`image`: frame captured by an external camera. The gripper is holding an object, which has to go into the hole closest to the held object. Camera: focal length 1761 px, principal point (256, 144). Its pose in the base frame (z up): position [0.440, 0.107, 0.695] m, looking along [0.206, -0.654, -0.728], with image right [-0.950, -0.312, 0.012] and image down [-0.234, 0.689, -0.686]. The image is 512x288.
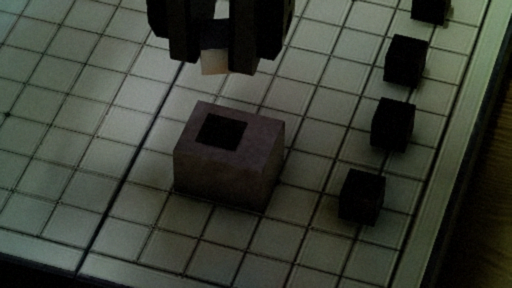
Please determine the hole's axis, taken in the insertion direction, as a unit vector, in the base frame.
[0.00, 0.00, -1.00]

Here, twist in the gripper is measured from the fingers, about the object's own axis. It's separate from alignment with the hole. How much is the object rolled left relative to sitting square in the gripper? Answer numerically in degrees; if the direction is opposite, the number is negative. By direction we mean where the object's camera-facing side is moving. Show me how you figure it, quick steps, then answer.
Across its lower end, its midline runs from (200, 60) to (240, 58)
Square in the fingers, that would run from (200, 55) to (240, 63)
So it's rolled about 20° right
So: -20

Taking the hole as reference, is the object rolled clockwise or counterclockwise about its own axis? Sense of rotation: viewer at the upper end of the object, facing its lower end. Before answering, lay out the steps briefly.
Across its lower end, its midline runs from (200, 60) to (240, 58)
Matched to the hole, that would run from (201, 54) to (239, 64)
So it's rolled about 23° counterclockwise
So: Counterclockwise

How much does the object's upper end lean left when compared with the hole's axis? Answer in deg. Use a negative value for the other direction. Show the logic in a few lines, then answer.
Lower end at (220, 59)
10 mm back along its center line: (220, 35)
If it were straight, that would be at (220, 32)
The difference has a component of 0.2 px left
At about 3.71 px/mm, that's 0.2 / 3.71 = 0.1 mm
Its upper end leans asin(0.1 / 10) = 1° that way, so its lower end points right
So: +1

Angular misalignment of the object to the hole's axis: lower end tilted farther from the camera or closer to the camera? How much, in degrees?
Farther, 5°

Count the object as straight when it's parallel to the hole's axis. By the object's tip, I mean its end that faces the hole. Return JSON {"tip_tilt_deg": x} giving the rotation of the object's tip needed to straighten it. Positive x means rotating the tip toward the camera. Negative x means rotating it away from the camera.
{"tip_tilt_deg": 5}

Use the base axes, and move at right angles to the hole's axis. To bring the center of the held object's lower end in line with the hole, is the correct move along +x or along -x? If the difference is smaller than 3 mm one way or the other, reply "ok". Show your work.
Move right ≈ 0.2 mm, along [-0.94, -0.33, 0.00]
Move farther from the camera ≈ 0.2 mm, along [0.33, -0.94, 0.00]
x: 0.2 × -0.94 + 0.2 × 0.33 = -0.1 mm
So: ok

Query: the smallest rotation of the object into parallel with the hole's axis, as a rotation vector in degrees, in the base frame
[5, 1, 0]

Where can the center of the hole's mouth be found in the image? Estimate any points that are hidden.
(221, 132)

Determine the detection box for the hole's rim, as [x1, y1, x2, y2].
[194, 112, 248, 151]

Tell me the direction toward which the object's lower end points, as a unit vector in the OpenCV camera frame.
[-0.01, 0.62, 0.79]

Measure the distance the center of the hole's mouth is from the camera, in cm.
50.4 cm

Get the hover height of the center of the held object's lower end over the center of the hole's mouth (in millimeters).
29.1 mm

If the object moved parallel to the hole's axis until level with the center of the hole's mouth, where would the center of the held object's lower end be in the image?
(220, 132)

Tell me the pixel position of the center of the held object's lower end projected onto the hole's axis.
(221, 58)

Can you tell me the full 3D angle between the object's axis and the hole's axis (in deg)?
5°
